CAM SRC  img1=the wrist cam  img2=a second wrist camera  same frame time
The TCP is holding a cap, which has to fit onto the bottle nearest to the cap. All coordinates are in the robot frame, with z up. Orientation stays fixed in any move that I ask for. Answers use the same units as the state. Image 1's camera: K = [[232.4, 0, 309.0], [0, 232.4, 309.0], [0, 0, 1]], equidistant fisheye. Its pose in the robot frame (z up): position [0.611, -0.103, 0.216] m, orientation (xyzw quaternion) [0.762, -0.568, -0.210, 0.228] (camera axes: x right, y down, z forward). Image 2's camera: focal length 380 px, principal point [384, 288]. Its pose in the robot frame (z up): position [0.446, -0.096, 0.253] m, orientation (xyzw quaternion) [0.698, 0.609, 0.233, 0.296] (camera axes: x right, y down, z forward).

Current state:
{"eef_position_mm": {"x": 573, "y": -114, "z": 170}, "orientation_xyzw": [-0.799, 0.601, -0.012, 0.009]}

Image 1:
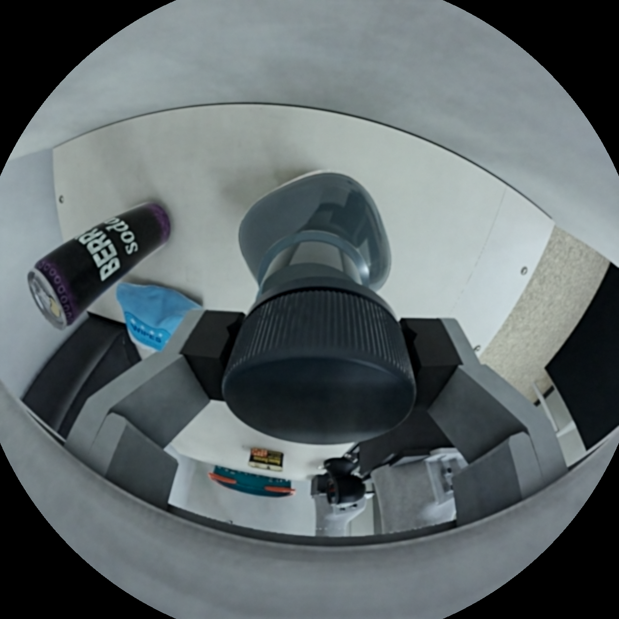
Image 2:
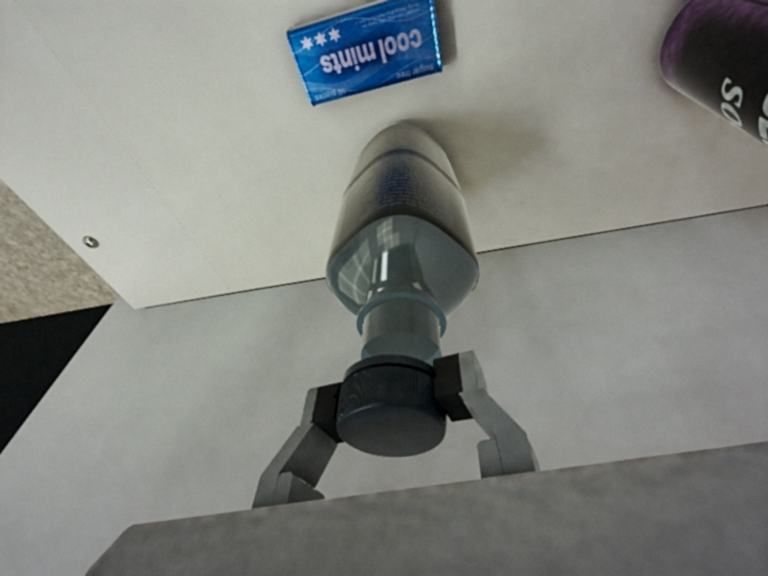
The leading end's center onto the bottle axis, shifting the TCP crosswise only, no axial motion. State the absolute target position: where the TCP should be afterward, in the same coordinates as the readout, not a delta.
{"x": 572, "y": -111, "z": 170}
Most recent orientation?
[-0.799, 0.601, -0.012, 0.009]
